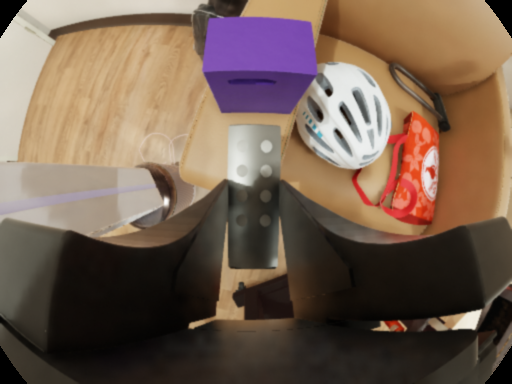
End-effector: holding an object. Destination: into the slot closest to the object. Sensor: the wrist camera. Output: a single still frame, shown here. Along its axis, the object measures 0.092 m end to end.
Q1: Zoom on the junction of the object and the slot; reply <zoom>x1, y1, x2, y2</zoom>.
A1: <zoom>120, 40, 380, 300</zoom>
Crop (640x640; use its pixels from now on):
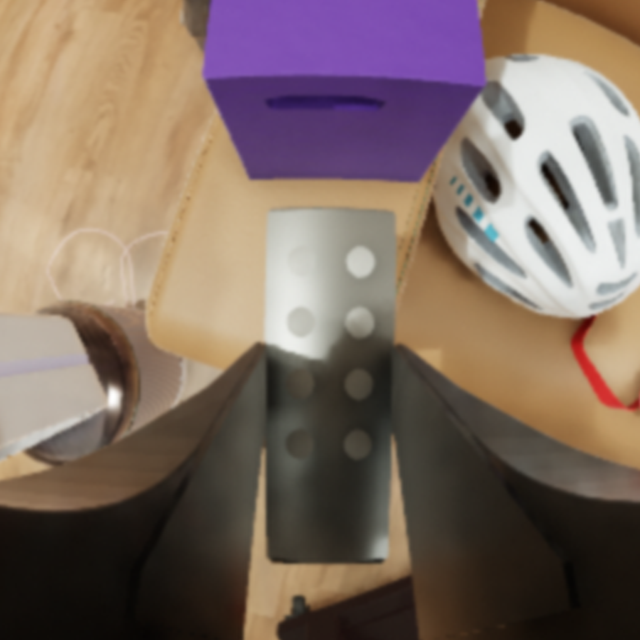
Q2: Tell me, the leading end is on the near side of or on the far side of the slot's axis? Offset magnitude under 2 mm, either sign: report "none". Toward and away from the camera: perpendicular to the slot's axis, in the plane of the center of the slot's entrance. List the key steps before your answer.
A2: Leading end at (331, 210), slot at (324, 102)
Gap along the axis ≈ 33.1 mm
Pushed straight in, it lands at (332, 95)
Its miss has a component of 7.5 px to the near side
Scale that way ≈ 1.57 px/mm
Offset = 7.5 / 1.57 = 4.8 mm
Final answer: Near side
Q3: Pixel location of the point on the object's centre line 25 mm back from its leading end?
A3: (330, 307)
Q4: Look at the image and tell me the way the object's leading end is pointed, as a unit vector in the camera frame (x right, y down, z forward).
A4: [0.01, -1.00, -0.07]
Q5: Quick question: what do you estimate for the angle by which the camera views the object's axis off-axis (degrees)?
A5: 75
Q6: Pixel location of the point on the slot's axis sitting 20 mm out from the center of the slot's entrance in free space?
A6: (324, 168)
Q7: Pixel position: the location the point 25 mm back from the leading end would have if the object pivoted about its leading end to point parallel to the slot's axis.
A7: (330, 307)
